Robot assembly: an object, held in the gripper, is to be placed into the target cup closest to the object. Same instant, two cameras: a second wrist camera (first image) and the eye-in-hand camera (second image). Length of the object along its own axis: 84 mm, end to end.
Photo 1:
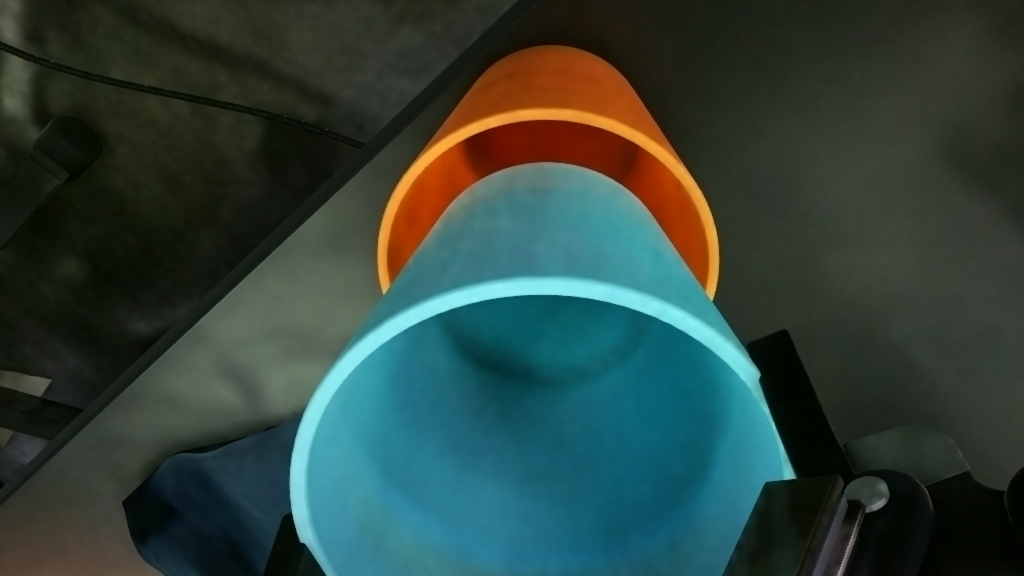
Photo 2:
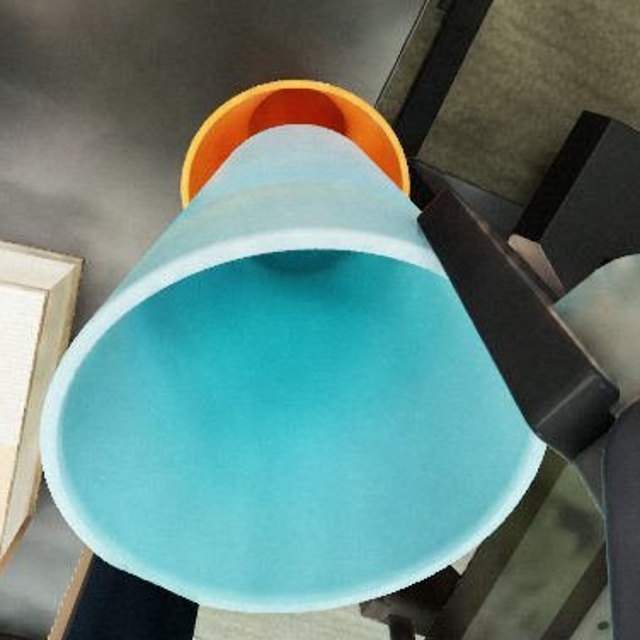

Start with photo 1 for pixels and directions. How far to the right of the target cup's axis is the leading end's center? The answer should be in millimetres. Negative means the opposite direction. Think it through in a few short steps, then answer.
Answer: Leading end at (546, 276), target cup at (547, 270)
Gap along the axis ≈ 4.4 mm
Pushed straight in, it lands at (546, 266)
Its miss has a component of 0.3 px to the left
Scale that way ≈ 4.34 px/mm
Offset = 0.3 / 4.34 = 0.1 mm
=> -0.1

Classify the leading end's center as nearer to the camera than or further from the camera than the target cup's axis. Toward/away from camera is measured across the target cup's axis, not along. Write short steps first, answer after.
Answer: Photo 1: leading end at (546, 276), target cup at (547, 270)
Photo 2: leading end at (298, 201), target cup at (297, 193)
Let g be the gap along the axis, d the offset away from photo 1's camera, and s the offset to the right in photo 1
s ≈ -0.1 mm
In photo 1 it looks 1.3 mm out along the axis: 0.49 g + 0.87 d = 1.3
In photo 2 it looks 2.5 mm out along the axis: 0.38 g - 0.86 d + 0.35 s = 2.5
Solving: g = 4.4 mm, d = -1.0 mm
=> nearer

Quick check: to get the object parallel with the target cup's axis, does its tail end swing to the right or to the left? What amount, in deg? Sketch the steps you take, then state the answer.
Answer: Leading end at (546, 276)
50 mm back along its center line: (544, 393)
If it were straight, that would be at (541, 411)
The difference has a component of 2.6 px to the right
At about 5.43 px/mm, that's 2.6 / 5.43 = 0.5 mm
Its tail end leans asin(0.5 / 50) = 1° that way, so its leading end points to the left
=> left, 1°

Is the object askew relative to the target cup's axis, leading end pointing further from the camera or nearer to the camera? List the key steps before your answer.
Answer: Leading end at (546, 276)
50 mm back along its center line: (544, 393)
If it were straight, that would be at (541, 411)
The difference has a component of 17.2 px nearer to the camera
At about 4.37 px/mm, that's 17.2 / 4.37 = 3.9 mm
Its tail end leans asin(3.9 / 50) = 4° that way, so its leading end points further from the camera
=> further
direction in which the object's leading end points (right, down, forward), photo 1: [0.04, -0.44, 0.90]
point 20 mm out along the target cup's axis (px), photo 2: (296, 219)
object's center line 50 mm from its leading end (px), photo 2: (302, 304)
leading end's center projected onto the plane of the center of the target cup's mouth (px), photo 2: (298, 196)

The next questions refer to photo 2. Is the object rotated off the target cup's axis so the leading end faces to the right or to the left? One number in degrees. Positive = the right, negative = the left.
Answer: -1
